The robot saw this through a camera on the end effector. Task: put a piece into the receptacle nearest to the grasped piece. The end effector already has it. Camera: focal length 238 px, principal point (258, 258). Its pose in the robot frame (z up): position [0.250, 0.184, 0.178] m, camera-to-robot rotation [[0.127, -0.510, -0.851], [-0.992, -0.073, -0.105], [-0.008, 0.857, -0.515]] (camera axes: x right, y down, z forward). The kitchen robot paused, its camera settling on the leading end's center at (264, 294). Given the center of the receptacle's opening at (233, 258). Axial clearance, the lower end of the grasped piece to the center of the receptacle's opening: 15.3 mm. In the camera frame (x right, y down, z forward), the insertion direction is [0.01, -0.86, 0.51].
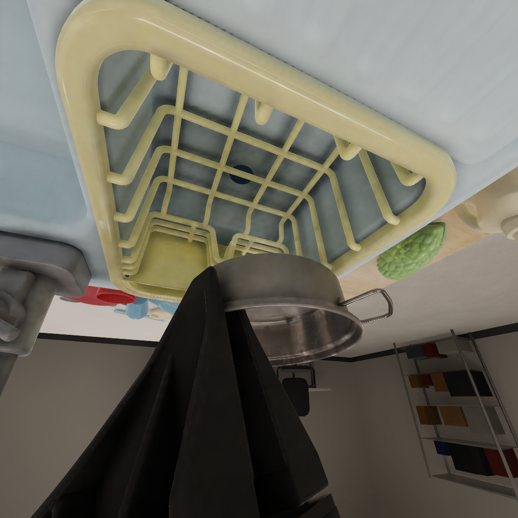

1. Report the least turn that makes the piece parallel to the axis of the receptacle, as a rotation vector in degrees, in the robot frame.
[-2, -6, 0]
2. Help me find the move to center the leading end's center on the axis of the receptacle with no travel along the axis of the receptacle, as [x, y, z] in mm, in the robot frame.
[15.2, 20.6, 0.0]
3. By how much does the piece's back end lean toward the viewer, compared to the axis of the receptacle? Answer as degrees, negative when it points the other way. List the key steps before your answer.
If it were straight, the piece would be seen about 68° from end-on
It's seen about 62° from end-on
Its back end leans 68 - 62 = 6° toward the viewer, so its leading end points away from the viewer
So: 6
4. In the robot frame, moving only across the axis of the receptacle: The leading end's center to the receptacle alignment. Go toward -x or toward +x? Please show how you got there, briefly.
Move to the right ≈ -19.3 mm, along [0.08, -1.00, 0.00]
Move away from the viewer ≈ -16.8 mm, along [-1.00, -0.08, 0.00]
x: -19.3 × 0.08 + -16.8 × -1.0 = 15.3 mm
So: +x
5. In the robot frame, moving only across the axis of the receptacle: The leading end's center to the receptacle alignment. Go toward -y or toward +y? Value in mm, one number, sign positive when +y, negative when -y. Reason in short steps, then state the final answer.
Move to the right ≈ -19.3 mm, along [0.08, -1.00, 0.00]
Move away from the viewer ≈ -16.8 mm, along [-1.00, -0.08, 0.00]
y: -19.3 × -1.0 + -16.8 × -0.08 = 20.6 mm
So: 20.6
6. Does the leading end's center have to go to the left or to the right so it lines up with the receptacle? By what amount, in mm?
left, 19.3 mm
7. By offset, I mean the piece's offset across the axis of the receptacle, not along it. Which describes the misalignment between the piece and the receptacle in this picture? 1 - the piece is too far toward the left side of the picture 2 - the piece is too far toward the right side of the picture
2
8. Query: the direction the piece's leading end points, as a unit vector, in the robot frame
[-0.11, 0.03, -0.99]
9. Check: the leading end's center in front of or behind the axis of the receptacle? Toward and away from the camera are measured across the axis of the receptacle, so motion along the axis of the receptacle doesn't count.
behind
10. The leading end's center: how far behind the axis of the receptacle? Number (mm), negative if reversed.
16.8
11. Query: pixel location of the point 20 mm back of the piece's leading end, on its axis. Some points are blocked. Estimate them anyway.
(266, 326)
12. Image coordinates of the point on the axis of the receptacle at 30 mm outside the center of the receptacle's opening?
(230, 307)
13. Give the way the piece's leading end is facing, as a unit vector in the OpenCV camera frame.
[-0.04, -0.80, 0.60]
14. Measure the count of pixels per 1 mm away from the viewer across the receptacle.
0.9
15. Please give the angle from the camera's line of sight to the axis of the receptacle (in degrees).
59°
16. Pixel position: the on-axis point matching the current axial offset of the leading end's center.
(232, 282)
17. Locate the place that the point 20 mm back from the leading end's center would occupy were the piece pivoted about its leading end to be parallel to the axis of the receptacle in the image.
(265, 327)
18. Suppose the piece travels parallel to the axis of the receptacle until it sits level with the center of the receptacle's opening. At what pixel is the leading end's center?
(264, 272)
